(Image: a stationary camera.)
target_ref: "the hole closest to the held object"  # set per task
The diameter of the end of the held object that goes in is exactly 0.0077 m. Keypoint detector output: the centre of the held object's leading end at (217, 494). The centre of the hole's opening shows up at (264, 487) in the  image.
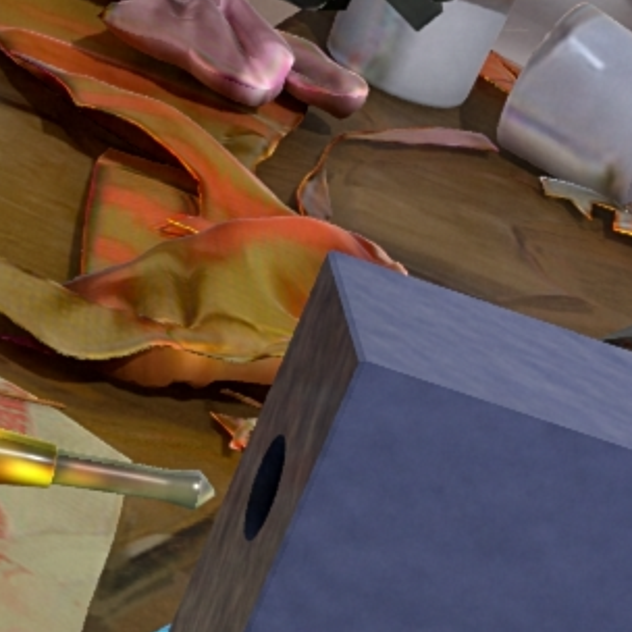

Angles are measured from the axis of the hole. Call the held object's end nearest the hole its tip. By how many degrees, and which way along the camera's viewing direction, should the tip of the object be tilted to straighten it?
5° away from the camera
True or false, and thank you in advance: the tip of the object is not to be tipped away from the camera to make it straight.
False
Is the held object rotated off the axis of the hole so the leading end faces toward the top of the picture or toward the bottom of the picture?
Up
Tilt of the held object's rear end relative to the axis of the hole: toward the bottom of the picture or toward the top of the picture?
Down
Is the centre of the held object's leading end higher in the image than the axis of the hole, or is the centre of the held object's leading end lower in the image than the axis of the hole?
Lower
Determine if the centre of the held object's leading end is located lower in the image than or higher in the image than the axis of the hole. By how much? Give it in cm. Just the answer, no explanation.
Lower, 0.23 cm
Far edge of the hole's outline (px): (252, 484)
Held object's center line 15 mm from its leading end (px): (83, 471)
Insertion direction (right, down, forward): [0.91, 0.31, 0.26]
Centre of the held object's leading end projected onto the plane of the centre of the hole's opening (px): (255, 506)
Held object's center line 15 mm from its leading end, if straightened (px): (89, 453)
